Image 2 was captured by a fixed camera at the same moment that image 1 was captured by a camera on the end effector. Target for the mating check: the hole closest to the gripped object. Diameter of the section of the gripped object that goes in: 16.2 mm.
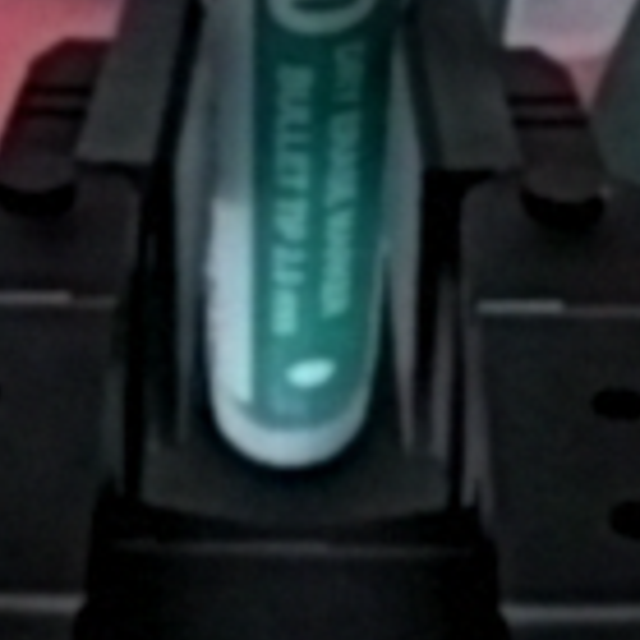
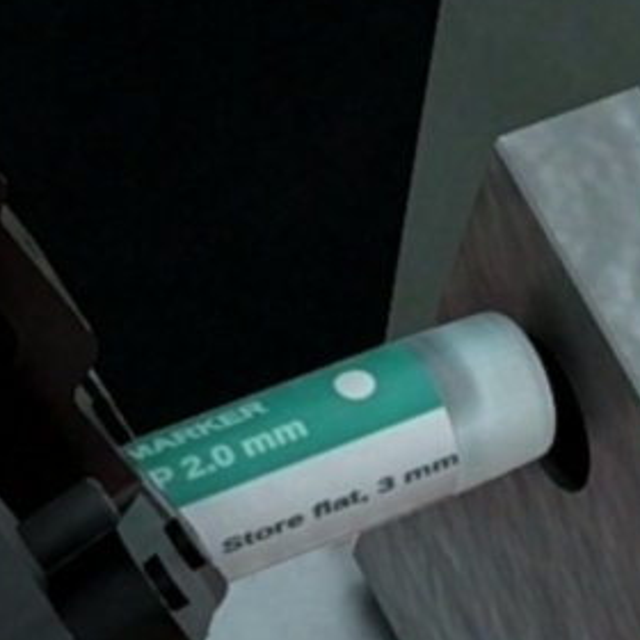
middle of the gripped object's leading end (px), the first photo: (289, 406)
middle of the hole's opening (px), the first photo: (274, 380)
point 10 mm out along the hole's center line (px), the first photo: (275, 328)
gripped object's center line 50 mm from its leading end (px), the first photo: (300, 91)
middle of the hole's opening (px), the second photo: (547, 412)
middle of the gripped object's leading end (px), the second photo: (523, 380)
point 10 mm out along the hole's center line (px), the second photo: (459, 445)
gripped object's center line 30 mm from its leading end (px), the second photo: (256, 483)
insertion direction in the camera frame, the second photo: [0.87, -0.33, 0.37]
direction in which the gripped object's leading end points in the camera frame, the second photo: [0.87, -0.34, 0.36]
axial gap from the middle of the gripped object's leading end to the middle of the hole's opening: 2.4 mm
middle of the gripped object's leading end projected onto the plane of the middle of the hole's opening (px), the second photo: (544, 372)
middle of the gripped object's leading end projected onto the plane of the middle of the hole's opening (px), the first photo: (288, 418)

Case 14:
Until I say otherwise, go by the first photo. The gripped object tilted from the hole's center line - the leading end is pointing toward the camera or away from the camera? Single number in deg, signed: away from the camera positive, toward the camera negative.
0

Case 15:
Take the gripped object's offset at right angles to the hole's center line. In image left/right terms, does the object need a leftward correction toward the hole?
Yes

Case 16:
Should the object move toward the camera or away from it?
away

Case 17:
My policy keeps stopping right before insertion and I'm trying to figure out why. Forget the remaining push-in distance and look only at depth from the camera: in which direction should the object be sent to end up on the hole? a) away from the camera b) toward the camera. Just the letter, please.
a

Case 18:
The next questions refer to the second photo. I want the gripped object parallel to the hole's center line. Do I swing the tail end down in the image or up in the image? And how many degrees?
0 degrees
